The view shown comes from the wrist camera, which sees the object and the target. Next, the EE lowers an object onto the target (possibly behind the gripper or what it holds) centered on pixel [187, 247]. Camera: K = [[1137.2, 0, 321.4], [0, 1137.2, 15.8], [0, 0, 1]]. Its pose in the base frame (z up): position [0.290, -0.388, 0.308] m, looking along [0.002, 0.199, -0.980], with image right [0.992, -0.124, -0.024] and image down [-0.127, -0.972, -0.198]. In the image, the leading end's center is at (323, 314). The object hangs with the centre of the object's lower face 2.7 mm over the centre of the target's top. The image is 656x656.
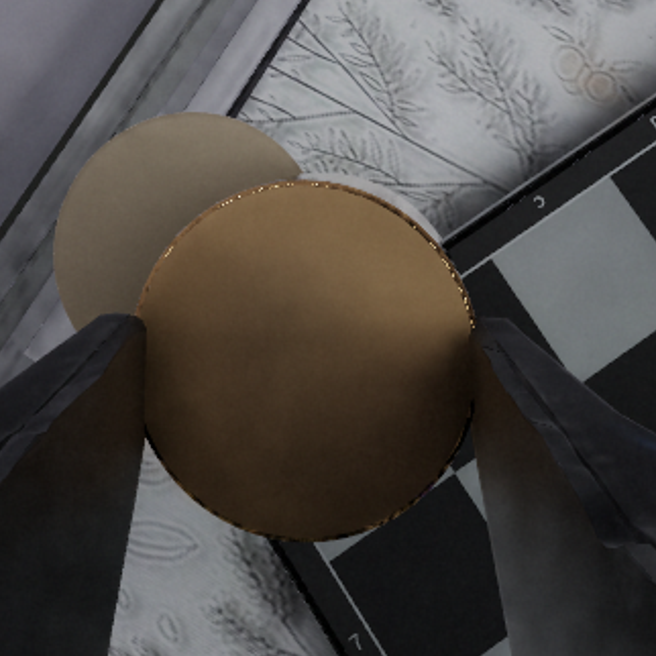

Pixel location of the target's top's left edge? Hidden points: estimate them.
(50, 247)
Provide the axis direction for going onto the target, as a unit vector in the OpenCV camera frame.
[0.02, 0.20, 0.98]
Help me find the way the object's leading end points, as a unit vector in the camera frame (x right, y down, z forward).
[0.07, 0.11, 0.99]
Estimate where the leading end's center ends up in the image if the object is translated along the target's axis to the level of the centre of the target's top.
(323, 313)
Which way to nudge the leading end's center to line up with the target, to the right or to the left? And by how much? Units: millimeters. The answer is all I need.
Left, 21 mm
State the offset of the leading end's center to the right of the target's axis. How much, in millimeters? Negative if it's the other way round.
21
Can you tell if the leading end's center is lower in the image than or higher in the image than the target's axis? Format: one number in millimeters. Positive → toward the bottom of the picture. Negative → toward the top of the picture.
10
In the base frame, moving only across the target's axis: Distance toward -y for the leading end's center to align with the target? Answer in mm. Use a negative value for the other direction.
-12
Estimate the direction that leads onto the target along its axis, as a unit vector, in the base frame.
[0.00, 0.00, -1.00]
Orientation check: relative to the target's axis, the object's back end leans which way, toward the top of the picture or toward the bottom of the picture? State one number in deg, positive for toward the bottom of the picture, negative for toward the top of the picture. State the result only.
5
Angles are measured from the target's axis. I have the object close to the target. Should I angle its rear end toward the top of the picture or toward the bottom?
Top
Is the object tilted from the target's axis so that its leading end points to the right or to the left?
Right
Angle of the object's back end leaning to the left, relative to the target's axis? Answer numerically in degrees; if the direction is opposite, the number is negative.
3
